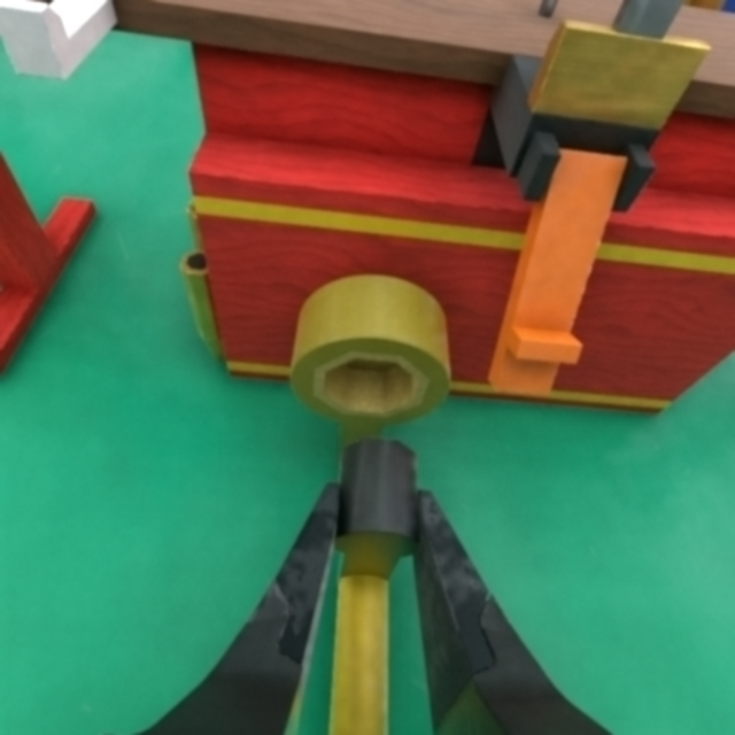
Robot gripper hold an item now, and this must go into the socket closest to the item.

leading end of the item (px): x=377, y=456
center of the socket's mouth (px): x=369, y=387
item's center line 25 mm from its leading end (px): x=376, y=539
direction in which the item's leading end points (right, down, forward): [0.03, -0.77, 0.64]
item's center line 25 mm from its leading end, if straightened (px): x=375, y=541
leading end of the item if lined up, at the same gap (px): x=368, y=433
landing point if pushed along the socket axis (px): x=378, y=412
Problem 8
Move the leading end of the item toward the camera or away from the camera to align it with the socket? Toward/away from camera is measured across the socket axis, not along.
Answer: toward
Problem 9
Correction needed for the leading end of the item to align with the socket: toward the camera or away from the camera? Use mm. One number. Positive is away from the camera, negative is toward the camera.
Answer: -14.4
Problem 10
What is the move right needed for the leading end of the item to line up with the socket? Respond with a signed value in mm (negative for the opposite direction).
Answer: -3.0
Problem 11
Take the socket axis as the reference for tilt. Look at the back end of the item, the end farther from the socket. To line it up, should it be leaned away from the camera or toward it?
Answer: Away
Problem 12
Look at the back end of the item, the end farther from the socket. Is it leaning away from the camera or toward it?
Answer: Toward it
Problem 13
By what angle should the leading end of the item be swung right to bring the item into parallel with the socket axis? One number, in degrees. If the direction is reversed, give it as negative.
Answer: 0
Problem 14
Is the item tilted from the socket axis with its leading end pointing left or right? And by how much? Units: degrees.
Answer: 0 degrees
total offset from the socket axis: 14.7 mm
